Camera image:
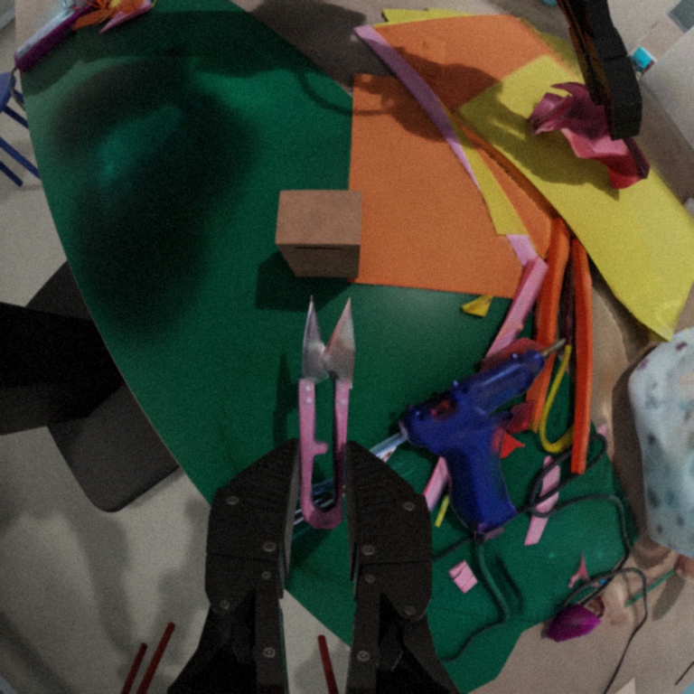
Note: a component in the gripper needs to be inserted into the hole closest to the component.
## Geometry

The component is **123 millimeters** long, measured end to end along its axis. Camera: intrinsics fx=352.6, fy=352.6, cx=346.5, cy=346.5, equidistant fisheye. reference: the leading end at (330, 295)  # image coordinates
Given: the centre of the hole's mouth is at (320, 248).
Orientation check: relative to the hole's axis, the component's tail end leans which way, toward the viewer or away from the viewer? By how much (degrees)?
0 deg
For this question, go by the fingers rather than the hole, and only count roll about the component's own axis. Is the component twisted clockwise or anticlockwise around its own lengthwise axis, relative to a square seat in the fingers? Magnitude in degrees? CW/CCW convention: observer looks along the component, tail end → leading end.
7 deg clockwise
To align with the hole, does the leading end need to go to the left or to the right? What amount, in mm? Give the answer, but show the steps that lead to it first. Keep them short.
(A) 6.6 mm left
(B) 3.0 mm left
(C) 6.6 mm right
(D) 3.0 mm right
Leading end at (330, 295), hole at (320, 248)
Gap along the axis ≈ 25.9 mm
Pushed straight in, it lands at (333, 247)
Its miss has a component of 12.6 px to the right
Scale that way ≈ 1.91 px/mm
Offset = 12.6 / 1.91 = 6.6 mm
Answer: A
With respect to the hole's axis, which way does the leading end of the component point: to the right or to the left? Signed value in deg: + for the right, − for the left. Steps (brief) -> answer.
Leading end at (330, 295)
50 mm back along its center line: (327, 394)
If it were straight, that would be at (327, 394)
The difference has a component of 0.6 px to the right
At about 2.0 px/mm, that's 0.6 / 2.0 = 0.3 mm
Its tail end leans asin(0.3 / 50) = 0° that way
Answer: 0
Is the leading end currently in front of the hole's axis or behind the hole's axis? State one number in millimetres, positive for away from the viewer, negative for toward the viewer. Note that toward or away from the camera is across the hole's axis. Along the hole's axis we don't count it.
-1.6
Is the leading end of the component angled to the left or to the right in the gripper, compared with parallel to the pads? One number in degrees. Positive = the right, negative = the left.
0
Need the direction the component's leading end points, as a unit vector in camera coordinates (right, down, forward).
[0.03, -1.00, 0.05]
